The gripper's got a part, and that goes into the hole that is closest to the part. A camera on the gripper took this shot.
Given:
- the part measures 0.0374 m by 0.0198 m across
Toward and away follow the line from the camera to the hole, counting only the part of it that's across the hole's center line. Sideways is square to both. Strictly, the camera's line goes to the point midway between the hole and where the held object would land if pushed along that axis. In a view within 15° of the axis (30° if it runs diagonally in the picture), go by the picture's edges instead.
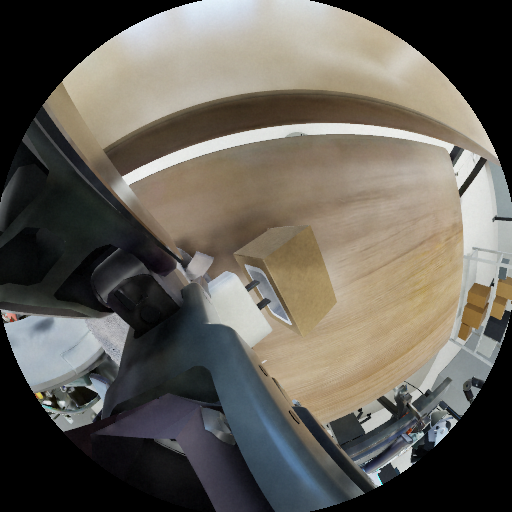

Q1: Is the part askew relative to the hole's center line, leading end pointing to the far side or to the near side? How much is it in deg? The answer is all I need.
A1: near side, 1°

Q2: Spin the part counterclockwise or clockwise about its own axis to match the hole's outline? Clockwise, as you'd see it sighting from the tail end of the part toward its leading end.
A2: clockwise

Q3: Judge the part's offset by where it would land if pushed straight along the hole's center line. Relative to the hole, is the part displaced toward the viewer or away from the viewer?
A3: Toward the viewer

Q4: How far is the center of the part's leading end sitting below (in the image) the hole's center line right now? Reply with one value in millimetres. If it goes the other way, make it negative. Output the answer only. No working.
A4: -4.4

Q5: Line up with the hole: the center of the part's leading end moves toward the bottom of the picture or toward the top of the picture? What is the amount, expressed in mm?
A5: down, 4.4 mm

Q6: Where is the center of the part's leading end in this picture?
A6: [262, 290]

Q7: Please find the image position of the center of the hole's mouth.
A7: [268, 295]

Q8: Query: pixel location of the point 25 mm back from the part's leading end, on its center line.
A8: [225, 319]

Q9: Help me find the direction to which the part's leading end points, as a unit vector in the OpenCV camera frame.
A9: [0.77, -0.54, 0.34]

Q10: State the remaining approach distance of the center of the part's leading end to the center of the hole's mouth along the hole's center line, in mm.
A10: 5.0 mm

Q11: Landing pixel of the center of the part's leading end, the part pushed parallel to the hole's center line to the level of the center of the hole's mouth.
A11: [269, 285]

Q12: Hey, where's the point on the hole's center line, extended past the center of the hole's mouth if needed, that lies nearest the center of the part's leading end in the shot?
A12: [262, 300]

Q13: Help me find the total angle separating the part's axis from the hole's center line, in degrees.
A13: 1°
